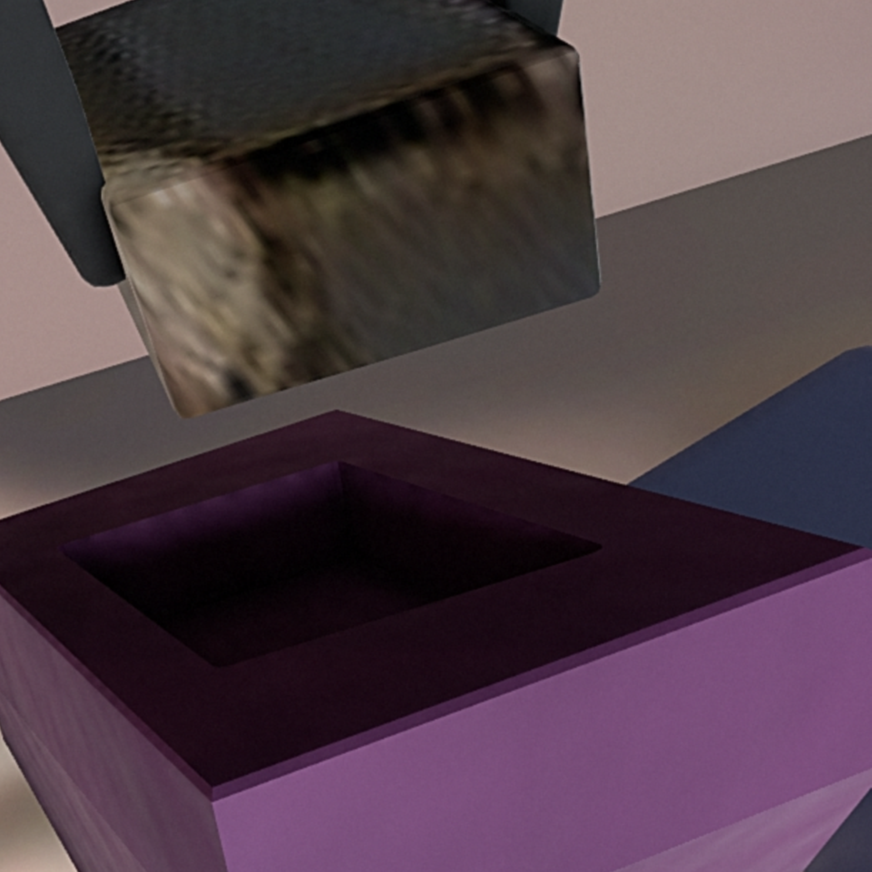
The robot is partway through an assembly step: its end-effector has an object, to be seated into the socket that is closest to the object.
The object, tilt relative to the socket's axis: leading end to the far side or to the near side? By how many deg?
far side, 20 degrees

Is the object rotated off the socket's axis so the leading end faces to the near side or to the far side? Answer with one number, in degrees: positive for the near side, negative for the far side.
-20

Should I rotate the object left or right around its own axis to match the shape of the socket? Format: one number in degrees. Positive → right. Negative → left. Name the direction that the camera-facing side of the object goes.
14

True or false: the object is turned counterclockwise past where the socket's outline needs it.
False

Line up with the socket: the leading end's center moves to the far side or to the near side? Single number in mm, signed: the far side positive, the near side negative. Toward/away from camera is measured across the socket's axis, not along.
1.6

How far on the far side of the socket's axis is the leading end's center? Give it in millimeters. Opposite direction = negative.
-1.6

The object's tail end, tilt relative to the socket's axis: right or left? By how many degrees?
left, 1 degree

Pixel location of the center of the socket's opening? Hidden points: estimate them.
(290, 547)

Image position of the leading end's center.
(303, 253)

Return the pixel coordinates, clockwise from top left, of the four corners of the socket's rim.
(54, 547), (330, 455), (606, 546), (231, 680)

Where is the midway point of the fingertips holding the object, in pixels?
(297, 184)

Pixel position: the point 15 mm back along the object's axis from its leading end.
(270, 94)

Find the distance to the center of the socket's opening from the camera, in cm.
13.6 cm

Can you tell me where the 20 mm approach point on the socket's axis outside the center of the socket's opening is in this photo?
(250, 347)

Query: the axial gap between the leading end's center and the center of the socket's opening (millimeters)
27.6 mm

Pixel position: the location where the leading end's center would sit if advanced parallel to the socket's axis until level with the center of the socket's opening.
(356, 540)
